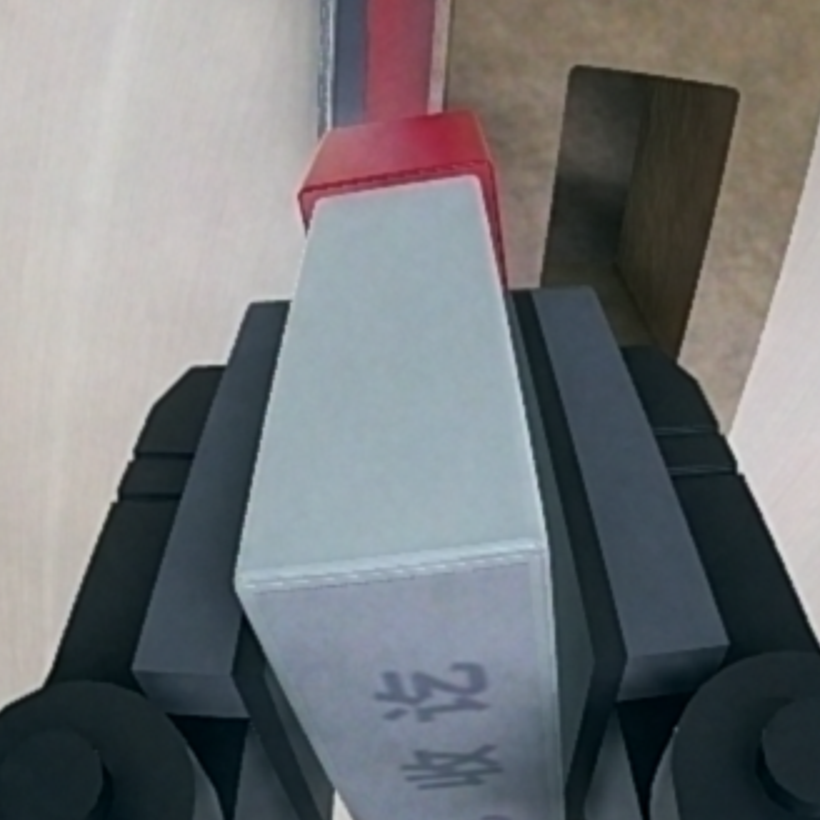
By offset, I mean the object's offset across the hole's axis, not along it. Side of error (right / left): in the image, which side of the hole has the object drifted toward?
Left
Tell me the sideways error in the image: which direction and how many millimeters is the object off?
Left, 26 mm
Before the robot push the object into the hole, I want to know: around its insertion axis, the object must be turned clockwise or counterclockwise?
Clockwise
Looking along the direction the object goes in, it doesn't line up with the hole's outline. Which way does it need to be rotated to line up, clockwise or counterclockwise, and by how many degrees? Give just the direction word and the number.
clockwise 12.3
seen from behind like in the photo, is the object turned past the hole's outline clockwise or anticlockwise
anticlockwise
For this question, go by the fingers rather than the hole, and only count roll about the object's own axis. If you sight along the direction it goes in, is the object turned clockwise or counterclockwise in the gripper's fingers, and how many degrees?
Counterclockwise, 6.3 degrees
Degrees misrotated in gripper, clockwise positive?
-6.3°
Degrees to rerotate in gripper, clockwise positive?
+6.3°
